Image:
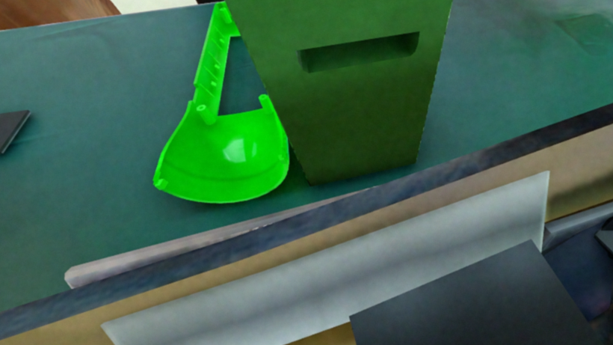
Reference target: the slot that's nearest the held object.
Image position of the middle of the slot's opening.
[360, 53]
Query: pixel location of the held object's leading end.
[443, 276]
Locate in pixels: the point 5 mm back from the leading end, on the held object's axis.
[460, 311]
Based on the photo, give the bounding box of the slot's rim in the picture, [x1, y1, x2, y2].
[296, 31, 419, 72]
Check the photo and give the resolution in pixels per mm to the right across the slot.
3.4
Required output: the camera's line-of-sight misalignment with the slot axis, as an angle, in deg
37
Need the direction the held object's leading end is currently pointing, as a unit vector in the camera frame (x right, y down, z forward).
[-0.34, -0.78, 0.53]
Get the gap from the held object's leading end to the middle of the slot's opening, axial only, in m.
0.063
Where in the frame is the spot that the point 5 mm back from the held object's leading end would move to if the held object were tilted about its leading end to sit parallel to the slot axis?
[457, 312]
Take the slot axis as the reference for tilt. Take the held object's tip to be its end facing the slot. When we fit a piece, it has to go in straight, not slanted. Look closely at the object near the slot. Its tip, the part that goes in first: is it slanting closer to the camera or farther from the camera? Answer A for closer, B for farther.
A
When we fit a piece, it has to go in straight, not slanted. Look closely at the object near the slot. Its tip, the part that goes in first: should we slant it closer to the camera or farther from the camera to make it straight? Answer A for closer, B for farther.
B
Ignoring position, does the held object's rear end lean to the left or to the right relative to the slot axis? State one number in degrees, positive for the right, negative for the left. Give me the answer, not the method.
+6
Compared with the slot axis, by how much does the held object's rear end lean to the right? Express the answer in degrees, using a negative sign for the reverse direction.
+6
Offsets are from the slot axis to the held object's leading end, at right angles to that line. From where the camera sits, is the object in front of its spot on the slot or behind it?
in front
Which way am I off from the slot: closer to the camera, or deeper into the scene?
Closer to the camera.
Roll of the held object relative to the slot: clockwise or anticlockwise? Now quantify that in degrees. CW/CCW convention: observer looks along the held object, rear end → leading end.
2° anticlockwise
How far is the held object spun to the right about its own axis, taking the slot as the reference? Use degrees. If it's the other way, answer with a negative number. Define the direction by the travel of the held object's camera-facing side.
-2
